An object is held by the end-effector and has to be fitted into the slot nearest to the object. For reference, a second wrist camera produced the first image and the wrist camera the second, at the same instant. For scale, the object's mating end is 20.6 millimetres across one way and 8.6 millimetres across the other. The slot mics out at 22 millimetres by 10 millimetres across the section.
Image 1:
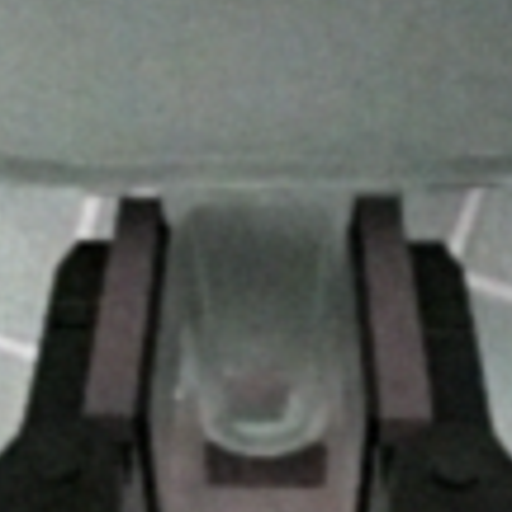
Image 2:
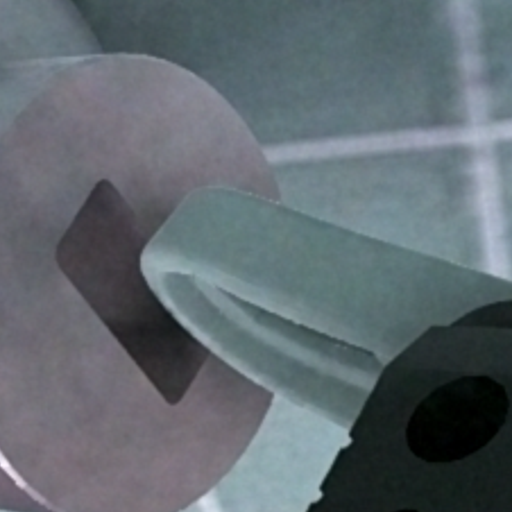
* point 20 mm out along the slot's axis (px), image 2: (301, 302)
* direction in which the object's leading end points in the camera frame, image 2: [-0.59, -0.31, 0.74]
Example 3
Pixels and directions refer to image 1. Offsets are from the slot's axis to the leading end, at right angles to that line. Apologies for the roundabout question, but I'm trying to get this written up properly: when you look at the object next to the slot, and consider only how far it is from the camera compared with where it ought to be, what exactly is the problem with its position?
It's too far from the camera
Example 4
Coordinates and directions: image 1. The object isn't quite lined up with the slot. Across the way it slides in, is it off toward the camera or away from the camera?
away
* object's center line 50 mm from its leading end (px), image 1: (259, 291)
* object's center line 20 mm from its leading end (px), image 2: (315, 316)
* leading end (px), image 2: (181, 264)
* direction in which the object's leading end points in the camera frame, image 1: [0.11, 0.48, 0.87]
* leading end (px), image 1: (262, 436)
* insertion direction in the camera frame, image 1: [0.10, 0.69, 0.72]
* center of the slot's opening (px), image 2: (140, 294)
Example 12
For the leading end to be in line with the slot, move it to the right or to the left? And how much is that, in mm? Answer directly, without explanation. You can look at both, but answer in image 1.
right, 0.3 mm
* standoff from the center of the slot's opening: 3.3 mm
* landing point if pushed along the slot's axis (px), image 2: (156, 263)
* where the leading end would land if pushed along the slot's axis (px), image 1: (262, 447)
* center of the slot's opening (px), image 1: (264, 463)
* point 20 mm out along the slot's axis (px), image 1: (263, 389)
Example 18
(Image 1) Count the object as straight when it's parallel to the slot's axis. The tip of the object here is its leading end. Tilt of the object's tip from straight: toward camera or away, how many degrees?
Away, 14.7°
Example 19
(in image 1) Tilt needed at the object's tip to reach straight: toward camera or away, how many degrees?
Toward, 14.7°
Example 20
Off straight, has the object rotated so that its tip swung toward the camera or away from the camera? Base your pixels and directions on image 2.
Away from the camera
